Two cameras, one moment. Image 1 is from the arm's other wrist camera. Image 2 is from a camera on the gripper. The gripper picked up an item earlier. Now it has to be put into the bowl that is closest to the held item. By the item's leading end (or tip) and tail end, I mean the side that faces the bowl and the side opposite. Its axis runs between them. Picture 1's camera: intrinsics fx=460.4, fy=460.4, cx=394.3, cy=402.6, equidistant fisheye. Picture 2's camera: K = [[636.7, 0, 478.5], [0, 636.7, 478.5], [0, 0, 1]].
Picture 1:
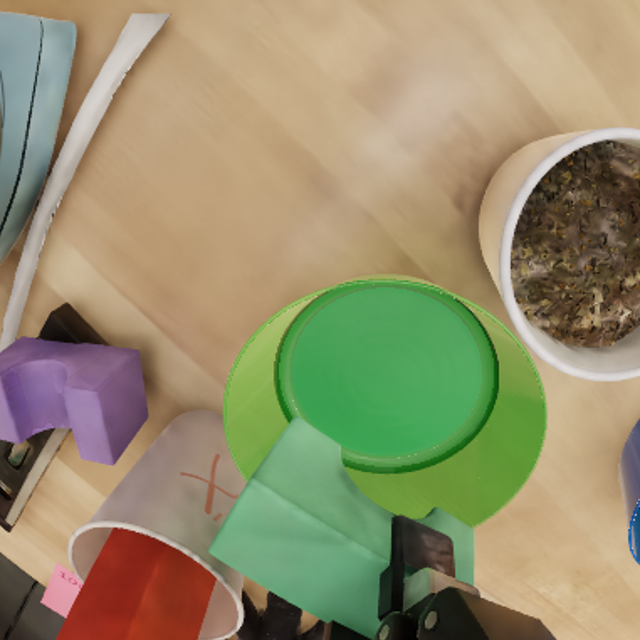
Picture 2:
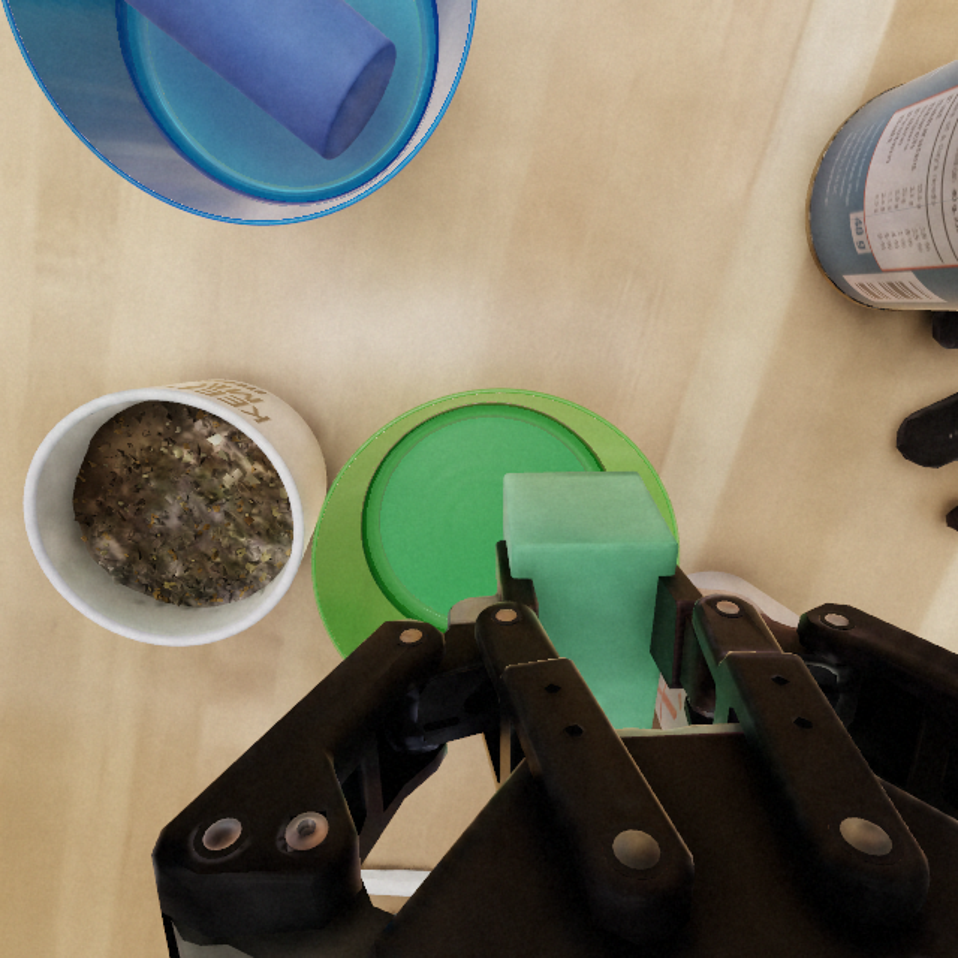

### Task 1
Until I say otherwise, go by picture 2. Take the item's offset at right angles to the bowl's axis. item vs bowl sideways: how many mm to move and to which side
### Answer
19.0 mm, left
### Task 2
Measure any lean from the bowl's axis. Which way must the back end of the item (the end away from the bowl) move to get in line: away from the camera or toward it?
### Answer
Toward it
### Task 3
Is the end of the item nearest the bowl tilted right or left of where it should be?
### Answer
right
